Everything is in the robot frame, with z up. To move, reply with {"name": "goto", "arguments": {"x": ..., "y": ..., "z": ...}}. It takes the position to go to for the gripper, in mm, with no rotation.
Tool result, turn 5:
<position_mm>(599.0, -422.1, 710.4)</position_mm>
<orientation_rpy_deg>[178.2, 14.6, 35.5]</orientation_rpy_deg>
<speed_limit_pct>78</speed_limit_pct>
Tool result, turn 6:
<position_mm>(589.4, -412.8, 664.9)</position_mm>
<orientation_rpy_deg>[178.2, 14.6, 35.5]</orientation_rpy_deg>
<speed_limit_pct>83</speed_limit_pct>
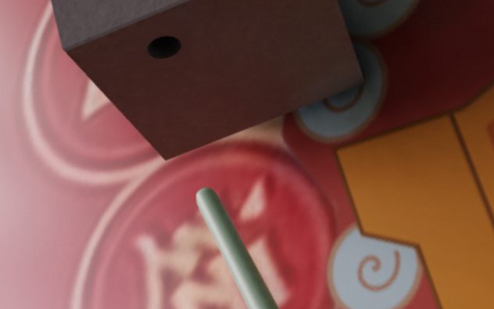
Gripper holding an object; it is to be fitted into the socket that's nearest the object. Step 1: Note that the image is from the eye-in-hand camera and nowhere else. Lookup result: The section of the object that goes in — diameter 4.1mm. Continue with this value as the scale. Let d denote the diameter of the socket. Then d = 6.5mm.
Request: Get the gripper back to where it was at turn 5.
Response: {"name": "goto", "arguments": {"x": 599.0, "y": -422.1, "z": 710.4}}

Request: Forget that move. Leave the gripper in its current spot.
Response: {"name": "goto", "arguments": {"x": 589.4, "y": -412.8, "z": 664.9}}
